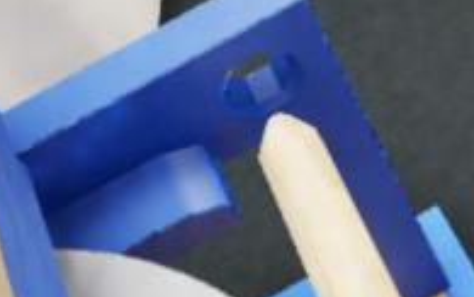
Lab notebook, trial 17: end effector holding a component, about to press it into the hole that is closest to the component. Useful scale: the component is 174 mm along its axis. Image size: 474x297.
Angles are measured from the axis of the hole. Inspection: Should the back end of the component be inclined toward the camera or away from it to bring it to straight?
The back end should be inclined 12° away from the camera.
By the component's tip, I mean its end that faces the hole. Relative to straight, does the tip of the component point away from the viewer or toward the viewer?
away
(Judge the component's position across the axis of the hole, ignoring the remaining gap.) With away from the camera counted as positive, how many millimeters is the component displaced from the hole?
-1.6 mm
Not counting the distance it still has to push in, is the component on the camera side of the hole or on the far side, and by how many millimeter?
On the camera side, 1.6 mm.
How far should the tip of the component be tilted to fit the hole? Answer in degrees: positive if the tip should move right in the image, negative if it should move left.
-2°
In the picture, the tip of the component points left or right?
right
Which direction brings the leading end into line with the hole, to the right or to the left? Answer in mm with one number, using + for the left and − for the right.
-0.3
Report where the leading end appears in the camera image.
(278, 123)
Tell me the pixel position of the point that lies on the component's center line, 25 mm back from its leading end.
(338, 253)
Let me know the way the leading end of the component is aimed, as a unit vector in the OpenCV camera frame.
[-0.35, -0.61, 0.71]
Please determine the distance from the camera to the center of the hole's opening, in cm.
14.7 cm
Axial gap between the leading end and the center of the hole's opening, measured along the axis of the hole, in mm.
8.3 mm
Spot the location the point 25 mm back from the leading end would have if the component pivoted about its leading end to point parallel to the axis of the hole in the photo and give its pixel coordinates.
(356, 274)
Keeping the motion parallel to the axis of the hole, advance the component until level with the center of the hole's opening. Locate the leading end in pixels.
(256, 79)
